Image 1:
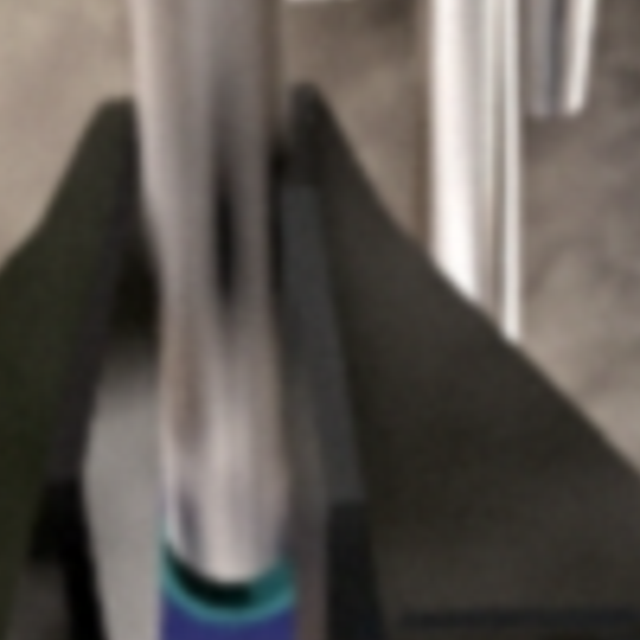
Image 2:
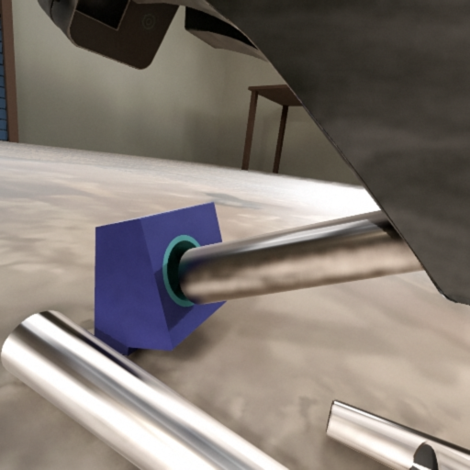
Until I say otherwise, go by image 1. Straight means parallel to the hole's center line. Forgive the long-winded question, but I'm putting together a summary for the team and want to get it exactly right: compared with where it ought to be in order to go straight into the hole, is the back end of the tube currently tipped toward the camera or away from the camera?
Toward

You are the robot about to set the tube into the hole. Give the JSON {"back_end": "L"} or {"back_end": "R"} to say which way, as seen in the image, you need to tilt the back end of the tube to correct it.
{"back_end": "L"}

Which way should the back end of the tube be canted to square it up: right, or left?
It should be canted left.

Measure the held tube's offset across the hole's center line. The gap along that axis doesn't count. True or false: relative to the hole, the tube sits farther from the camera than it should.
True

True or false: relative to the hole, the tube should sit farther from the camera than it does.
False
